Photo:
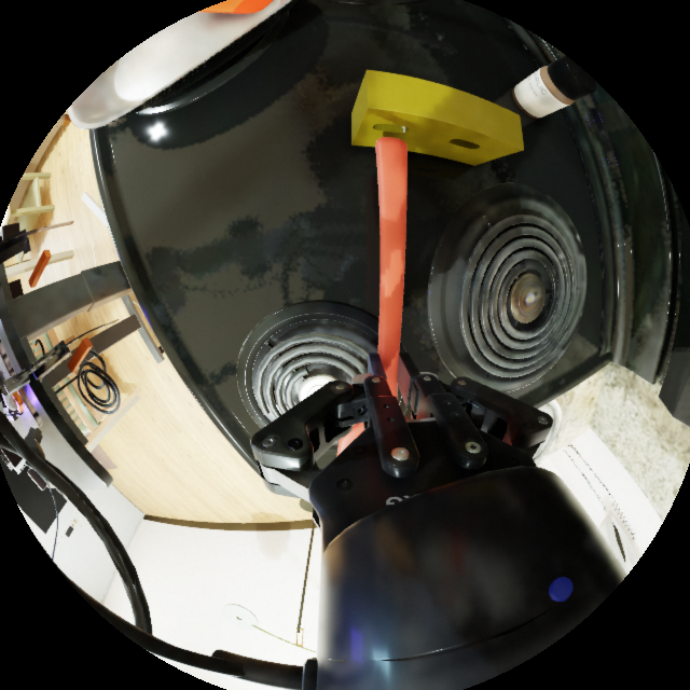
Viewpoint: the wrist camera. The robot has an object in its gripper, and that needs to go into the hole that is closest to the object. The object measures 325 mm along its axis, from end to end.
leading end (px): x=391, y=138
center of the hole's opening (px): x=391, y=128
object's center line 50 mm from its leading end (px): x=392, y=209
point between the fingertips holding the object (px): x=387, y=365
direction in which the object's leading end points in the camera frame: [0.00, -0.94, -0.34]
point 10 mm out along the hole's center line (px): x=391, y=141
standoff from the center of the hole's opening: 9.3 mm
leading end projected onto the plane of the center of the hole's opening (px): x=390, y=126

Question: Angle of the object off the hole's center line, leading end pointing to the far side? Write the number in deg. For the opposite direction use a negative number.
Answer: 3

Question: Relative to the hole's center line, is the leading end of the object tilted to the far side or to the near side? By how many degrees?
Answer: far side, 3°

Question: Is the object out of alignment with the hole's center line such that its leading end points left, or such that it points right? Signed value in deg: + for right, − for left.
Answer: -1

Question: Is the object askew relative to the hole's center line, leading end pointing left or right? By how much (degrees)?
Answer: left, 1°

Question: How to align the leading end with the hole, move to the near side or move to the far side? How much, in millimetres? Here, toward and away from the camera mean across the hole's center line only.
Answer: far side, 2.4 mm
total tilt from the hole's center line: 4°
